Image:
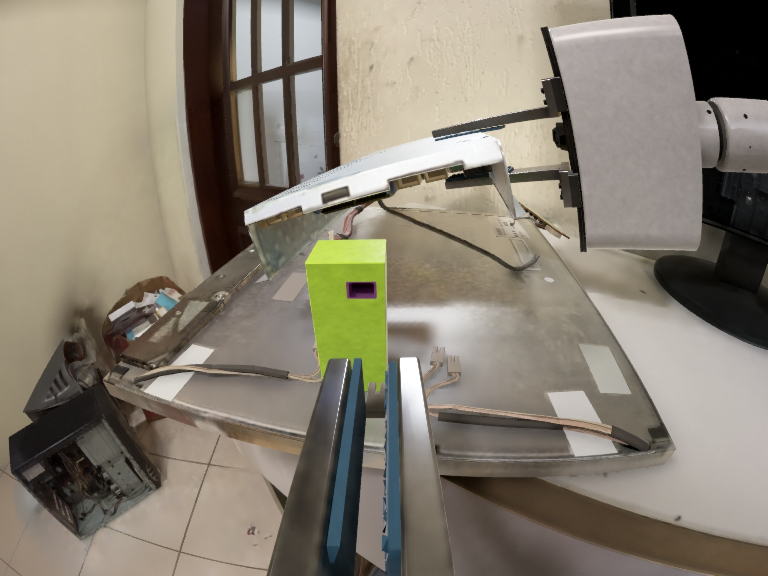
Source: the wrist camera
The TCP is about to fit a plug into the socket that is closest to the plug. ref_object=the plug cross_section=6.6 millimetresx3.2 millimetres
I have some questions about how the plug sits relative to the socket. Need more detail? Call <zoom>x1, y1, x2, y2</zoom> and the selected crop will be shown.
<zoom>270, 240, 490, 460</zoom>
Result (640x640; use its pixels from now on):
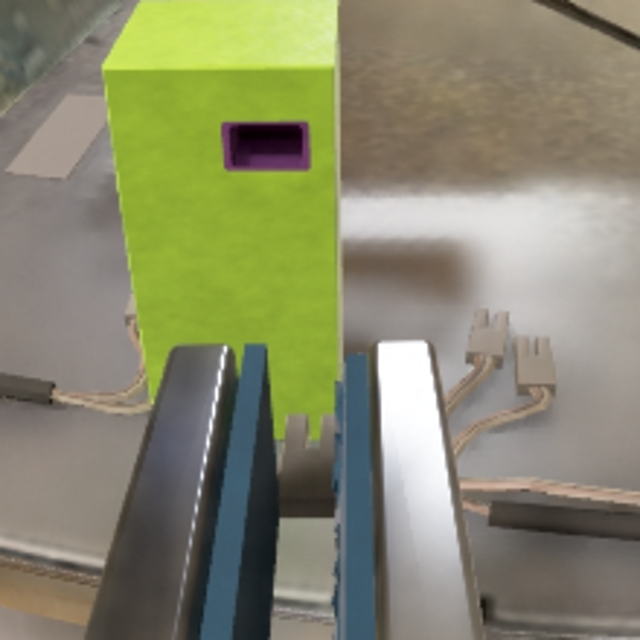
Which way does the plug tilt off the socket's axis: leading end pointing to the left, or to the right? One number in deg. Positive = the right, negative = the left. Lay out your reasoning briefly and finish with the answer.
Leading end at x=315, y=423
10 mm back along its center line: x=311, y=487
If it were straight, that would be at x=312, y=491
The difference has a component of 1.5 px to the left
At about 9.86 px/mm, that's 1.5 / 9.86 = 0.2 mm
Its back end leans asin(0.2 / 10) = 1° that way, so its leading end points to the right
Final answer: +1
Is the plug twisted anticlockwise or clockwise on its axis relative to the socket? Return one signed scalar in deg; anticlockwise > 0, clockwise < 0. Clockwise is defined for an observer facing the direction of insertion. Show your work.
Across its leading end, its midline runs from x=287, y=423 to x=344, y=423
Matched to the socket, that would run from x=287, y=423 to x=344, y=424
So it's rolled about 1° anticlockwise
Final answer: +1
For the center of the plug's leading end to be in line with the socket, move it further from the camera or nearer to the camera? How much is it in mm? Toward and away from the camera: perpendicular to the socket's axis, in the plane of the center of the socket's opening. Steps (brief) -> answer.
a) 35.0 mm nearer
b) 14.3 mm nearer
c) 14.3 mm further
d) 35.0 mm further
Leading end at x=315, y=423, socket at x=266, y=146
Gap along the axis ≈ 35.2 mm
Pushed straight in, it lands at x=325, y=244
Its miss has a component of 91.3 px further from the camera
Scale that way ≈ 6.37 px/mm
Offset = 91.3 / 6.37 = 14.3 mm
Final answer: b
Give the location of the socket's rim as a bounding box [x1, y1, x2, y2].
[228, 125, 303, 166]
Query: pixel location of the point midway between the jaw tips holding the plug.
x=306, y=427
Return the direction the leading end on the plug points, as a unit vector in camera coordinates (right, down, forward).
[0.04, -0.43, 0.90]
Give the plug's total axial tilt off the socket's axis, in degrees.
3
